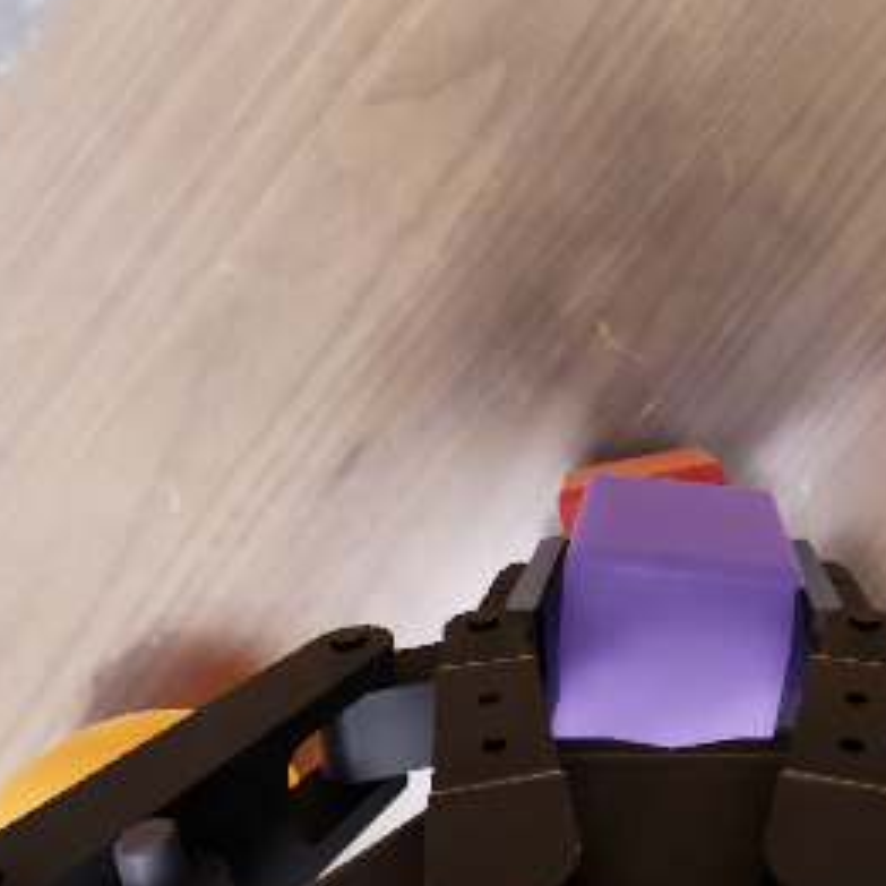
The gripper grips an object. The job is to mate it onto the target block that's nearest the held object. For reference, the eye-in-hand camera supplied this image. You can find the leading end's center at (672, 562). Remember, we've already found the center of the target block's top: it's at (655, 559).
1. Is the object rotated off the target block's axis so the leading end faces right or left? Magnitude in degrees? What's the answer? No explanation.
Right, 5°

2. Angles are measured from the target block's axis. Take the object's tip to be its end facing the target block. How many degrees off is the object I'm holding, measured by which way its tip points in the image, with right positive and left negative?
5°

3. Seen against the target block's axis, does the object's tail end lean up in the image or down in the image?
Down

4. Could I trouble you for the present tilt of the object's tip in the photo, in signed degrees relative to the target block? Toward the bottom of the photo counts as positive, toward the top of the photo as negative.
-12°

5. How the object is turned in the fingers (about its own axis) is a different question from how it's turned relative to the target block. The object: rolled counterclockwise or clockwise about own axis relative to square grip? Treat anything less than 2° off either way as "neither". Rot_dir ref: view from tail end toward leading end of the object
Clockwise

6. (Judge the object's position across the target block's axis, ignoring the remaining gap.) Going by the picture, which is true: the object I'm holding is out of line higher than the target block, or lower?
higher

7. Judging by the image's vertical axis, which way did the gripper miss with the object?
Up

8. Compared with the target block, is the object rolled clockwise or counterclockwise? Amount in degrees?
Clockwise, 17°

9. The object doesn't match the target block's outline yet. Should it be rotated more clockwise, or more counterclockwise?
It should be rotated more counterclockwise.

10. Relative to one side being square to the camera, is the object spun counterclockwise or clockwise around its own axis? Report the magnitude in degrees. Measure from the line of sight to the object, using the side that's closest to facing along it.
Clockwise, 8°

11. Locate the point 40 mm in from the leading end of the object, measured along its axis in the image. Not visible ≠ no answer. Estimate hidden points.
(672, 662)

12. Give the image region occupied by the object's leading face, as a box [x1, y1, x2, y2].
[576, 468, 775, 647]

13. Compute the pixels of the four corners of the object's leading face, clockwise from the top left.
(590, 468), (775, 489), (746, 647), (576, 629)

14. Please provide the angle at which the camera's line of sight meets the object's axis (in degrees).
26°

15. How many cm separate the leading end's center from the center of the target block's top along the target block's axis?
Can't tell exactly when looking along the axis: about 0.50 to 2.40 cm. A look from the side would settle it.

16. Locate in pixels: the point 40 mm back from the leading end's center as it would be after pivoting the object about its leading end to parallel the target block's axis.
(693, 618)

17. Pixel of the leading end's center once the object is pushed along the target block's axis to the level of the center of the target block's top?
(667, 551)

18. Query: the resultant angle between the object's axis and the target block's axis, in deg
13°
